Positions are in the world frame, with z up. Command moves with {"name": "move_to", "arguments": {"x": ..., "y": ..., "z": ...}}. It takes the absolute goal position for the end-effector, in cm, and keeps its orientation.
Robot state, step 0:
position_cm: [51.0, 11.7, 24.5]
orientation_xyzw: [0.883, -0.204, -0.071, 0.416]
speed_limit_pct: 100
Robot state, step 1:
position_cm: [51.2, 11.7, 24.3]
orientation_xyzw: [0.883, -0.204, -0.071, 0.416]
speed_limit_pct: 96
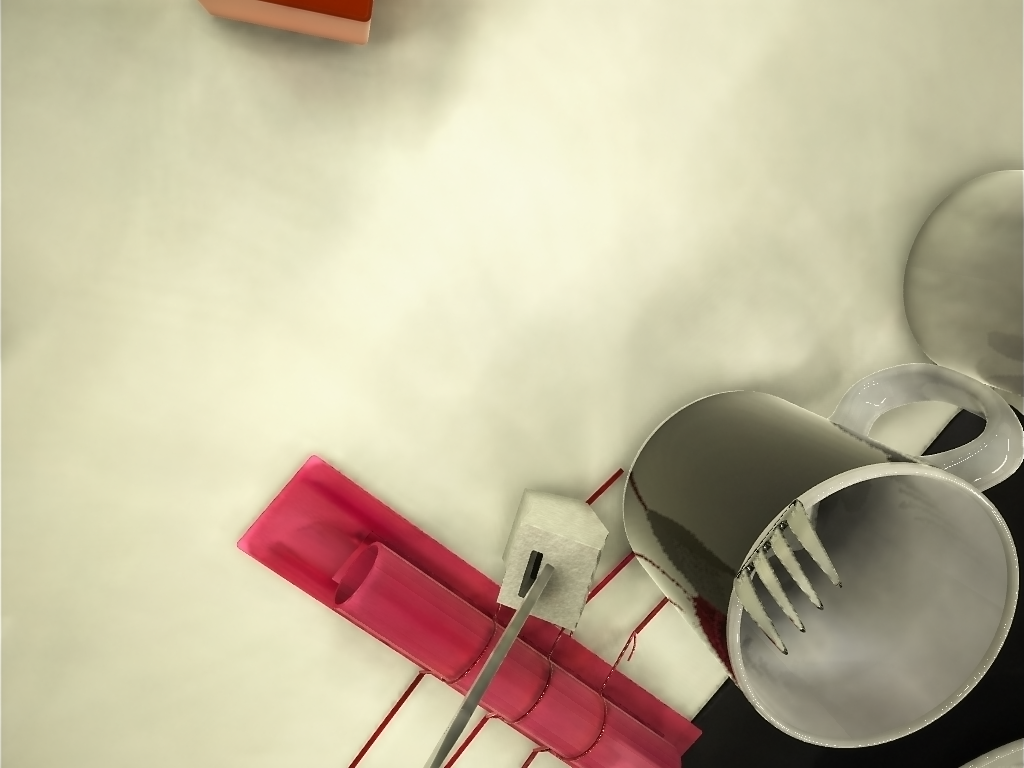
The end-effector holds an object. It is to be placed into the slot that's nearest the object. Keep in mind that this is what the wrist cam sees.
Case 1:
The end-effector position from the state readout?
[51.2, 11.7, 24.3]
